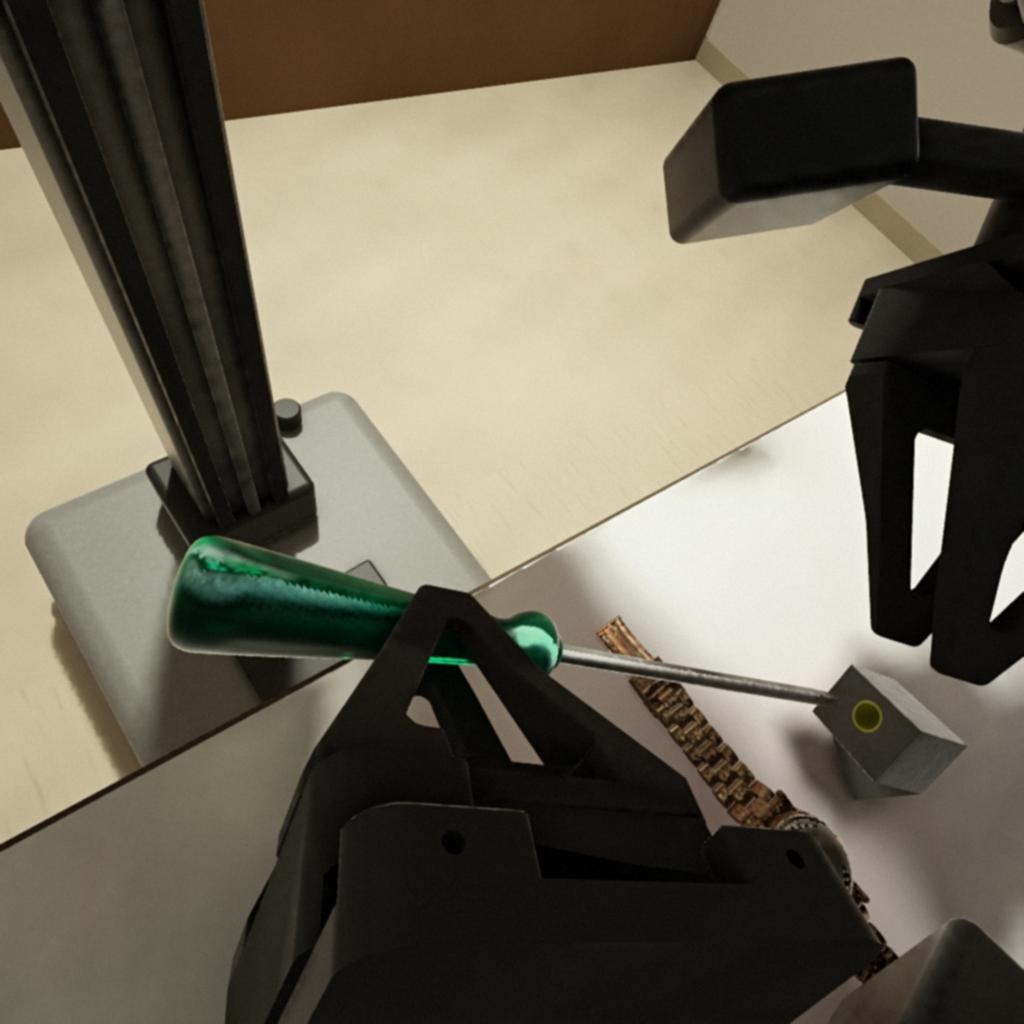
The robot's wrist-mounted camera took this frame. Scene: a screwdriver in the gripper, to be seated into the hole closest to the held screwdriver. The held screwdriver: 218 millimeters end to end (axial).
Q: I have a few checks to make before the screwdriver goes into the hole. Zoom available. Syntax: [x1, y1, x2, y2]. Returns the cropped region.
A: [780, 620, 920, 760]
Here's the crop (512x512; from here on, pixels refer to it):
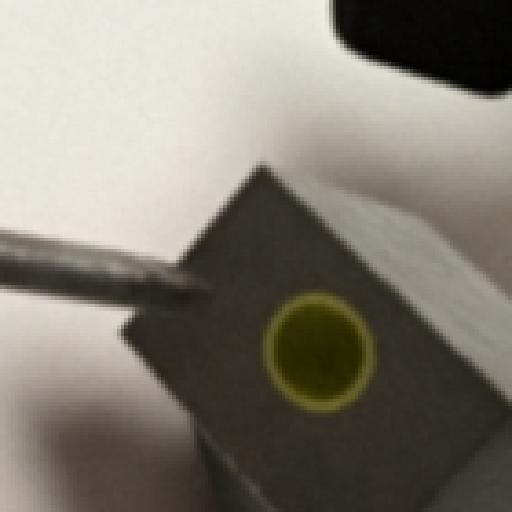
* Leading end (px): (217, 295)
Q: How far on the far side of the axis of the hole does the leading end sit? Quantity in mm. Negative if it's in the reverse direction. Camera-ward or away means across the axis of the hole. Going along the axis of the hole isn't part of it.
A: 0
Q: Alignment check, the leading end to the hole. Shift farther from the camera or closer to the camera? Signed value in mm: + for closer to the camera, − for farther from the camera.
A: 0
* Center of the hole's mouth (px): (318, 351)
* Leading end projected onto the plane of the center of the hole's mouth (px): (319, 328)
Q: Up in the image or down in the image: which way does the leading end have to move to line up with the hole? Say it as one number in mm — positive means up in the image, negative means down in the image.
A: -2
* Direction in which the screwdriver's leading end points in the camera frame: [0.89, 0.23, 0.39]
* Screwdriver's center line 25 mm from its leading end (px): (36, 265)
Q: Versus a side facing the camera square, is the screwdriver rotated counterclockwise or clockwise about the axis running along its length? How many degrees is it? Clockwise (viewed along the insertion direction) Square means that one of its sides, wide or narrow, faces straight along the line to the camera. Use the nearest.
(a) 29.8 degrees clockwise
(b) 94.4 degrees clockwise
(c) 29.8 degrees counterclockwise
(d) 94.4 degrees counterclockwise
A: a
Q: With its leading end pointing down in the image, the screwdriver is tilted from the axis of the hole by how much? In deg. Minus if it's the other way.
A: -5.8
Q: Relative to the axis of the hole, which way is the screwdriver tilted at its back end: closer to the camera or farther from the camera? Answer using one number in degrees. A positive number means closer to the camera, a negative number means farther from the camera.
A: -0.8
